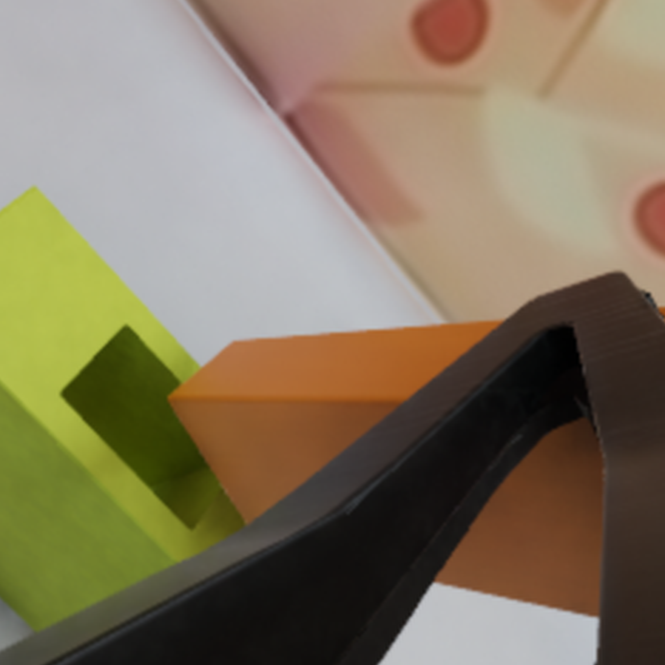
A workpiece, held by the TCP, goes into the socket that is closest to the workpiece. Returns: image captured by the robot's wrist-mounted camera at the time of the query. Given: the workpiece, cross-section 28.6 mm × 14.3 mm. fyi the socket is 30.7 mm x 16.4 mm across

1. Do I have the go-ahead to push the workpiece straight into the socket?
No. Tilt the workpiece's rear end 12° toward the top of the picture and 9° away from the viewer, pivoting on its leading end. Turn it 7° anticlockwise, as seen from its rear end. Move the workpiece 7.5 mm toward the top of the picture and 5.5 mm toward the viewer. Then slide it straight in.
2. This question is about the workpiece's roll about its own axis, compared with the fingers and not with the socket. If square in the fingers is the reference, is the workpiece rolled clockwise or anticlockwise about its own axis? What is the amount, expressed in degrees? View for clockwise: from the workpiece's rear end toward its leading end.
0°
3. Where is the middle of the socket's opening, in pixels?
(158, 424)
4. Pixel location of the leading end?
(246, 441)
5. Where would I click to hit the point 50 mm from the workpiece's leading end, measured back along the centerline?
(471, 456)
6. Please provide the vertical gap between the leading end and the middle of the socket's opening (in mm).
12.8 mm
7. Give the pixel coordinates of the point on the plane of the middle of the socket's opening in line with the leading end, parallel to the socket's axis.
(199, 459)
